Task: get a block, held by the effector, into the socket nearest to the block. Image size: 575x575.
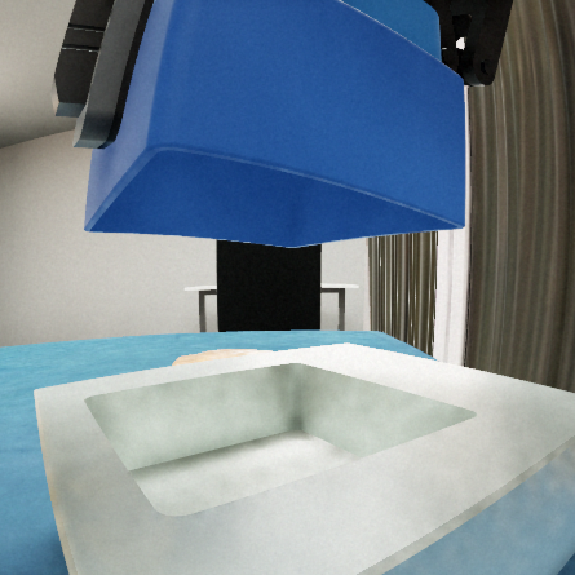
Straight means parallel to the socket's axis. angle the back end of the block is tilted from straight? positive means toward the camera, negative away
-4°
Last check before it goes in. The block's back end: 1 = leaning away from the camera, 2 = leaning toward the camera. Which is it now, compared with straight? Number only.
1
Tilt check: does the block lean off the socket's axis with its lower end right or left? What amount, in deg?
3 degrees left
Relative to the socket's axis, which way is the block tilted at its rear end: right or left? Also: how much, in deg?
3 degrees right
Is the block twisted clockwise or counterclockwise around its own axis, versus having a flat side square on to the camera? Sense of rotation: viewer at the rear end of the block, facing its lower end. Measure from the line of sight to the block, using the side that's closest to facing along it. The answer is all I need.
counterclockwise
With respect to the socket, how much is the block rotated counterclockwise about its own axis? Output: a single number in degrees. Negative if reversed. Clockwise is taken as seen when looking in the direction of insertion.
0
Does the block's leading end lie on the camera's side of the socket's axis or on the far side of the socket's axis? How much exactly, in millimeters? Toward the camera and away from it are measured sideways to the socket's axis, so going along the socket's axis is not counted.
7 mm to the far side
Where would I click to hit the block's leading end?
(254, 218)
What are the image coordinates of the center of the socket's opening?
(261, 404)
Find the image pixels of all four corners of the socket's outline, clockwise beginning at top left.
(82, 397), (297, 362), (483, 413), (164, 522)
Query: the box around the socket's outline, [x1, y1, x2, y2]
[82, 362, 483, 522]
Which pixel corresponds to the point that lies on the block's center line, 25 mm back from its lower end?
(262, 115)
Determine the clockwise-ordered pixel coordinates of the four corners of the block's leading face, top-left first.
(152, 142), (471, 229), (292, 248), (82, 232)
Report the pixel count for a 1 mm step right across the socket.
4.7
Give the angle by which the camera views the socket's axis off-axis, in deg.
73
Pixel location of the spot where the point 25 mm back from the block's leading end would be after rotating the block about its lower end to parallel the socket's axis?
(256, 112)
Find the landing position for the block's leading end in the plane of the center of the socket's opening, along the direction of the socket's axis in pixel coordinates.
(257, 396)
